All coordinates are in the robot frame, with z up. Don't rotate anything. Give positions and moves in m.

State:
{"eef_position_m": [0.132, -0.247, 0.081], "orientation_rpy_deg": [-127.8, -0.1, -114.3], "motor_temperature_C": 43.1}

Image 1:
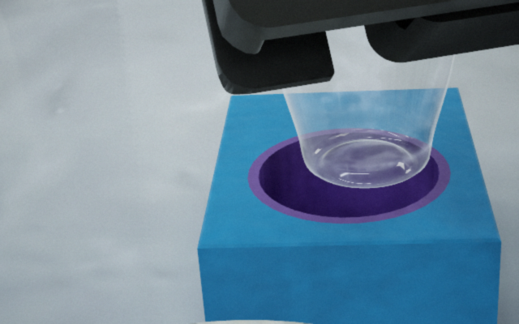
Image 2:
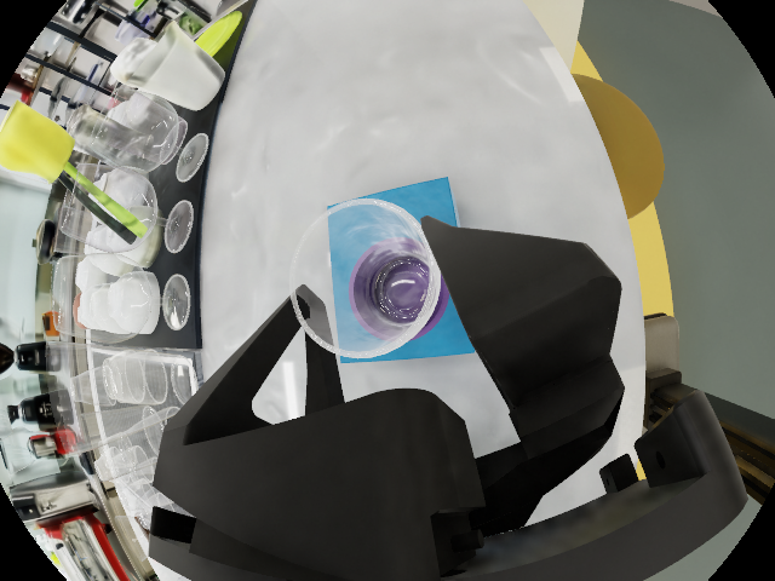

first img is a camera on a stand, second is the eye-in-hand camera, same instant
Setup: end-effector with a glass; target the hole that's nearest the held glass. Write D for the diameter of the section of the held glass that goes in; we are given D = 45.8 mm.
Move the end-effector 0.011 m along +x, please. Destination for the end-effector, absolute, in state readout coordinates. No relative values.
[0.143, -0.247, 0.081]

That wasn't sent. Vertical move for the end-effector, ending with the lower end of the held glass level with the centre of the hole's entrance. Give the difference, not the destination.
[0.000, 0.000, -0.003]
